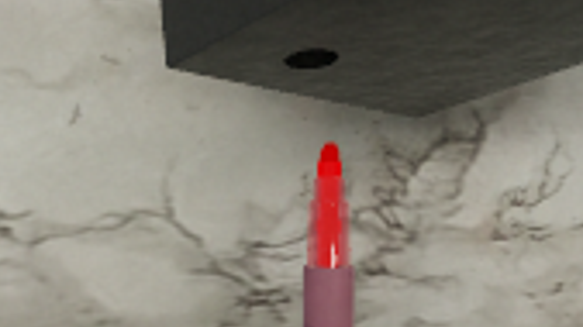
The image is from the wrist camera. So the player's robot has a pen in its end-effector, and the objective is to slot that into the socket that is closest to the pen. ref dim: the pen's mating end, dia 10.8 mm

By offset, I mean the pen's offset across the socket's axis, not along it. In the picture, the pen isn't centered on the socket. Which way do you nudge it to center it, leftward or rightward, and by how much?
Leftward, 1.8 mm
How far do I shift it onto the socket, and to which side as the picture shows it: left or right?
1.8 mm to the left
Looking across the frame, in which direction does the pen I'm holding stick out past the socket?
To the right.
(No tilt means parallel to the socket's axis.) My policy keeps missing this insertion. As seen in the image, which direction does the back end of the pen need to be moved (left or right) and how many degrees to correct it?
Right, 7 degrees
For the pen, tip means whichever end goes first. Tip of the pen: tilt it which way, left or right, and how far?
7° to the left
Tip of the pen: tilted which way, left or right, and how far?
7° to the right
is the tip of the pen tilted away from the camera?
no
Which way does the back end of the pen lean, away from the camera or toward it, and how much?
Away from the camera, 9 degrees.
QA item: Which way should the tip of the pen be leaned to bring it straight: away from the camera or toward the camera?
The tip should be leaned 9° away from the camera.
